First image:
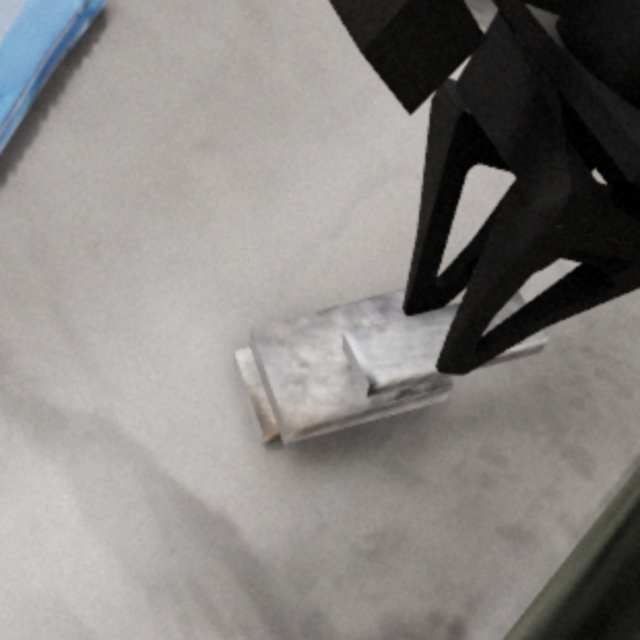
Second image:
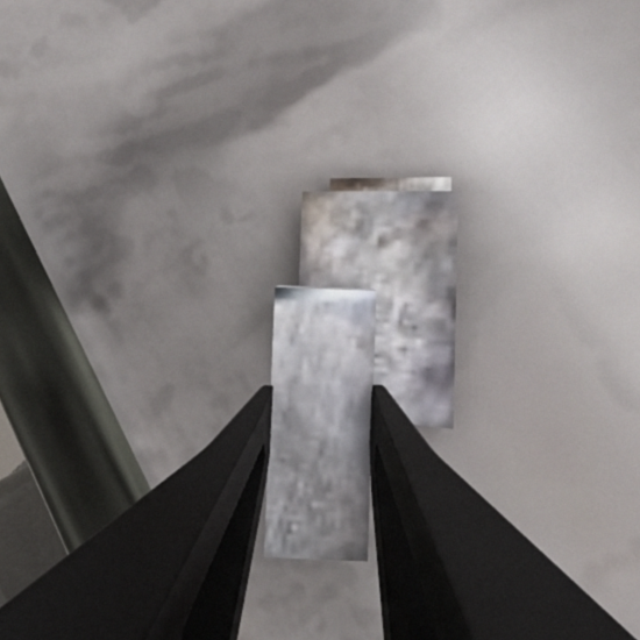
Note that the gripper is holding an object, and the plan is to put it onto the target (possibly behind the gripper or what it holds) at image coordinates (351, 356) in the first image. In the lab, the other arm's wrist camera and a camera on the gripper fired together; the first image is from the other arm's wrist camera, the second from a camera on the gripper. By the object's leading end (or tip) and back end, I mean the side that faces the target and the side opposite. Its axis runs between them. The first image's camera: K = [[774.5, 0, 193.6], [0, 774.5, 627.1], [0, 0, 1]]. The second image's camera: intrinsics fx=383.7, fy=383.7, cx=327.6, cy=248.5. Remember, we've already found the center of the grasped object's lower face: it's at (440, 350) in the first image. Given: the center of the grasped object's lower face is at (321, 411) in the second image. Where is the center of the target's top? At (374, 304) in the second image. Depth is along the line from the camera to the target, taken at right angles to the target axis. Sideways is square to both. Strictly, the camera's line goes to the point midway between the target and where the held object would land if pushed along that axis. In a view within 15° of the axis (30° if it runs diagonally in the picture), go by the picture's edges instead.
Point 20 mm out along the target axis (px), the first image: (359, 326)
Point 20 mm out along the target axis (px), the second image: (368, 312)
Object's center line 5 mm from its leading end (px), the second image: (321, 418)
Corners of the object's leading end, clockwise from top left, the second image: (278, 285), (373, 288), (365, 540), (268, 536)
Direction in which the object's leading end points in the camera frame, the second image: [0.01, 0.03, 1.00]
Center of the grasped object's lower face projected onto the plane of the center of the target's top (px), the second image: (328, 399)
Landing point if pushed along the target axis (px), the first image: (432, 365)

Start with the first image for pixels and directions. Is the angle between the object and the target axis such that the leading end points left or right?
Right

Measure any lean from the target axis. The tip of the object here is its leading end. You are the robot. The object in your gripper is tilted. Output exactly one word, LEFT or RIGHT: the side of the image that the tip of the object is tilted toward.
RIGHT

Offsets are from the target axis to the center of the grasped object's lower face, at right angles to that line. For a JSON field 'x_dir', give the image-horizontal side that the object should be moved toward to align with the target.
left

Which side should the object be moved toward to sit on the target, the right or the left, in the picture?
left

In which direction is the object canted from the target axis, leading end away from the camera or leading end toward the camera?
Toward

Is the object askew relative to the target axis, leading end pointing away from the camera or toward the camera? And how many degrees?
Toward, 8 deg

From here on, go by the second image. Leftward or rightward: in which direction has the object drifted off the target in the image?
Leftward

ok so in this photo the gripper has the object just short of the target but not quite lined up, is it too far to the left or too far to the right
too far to the left
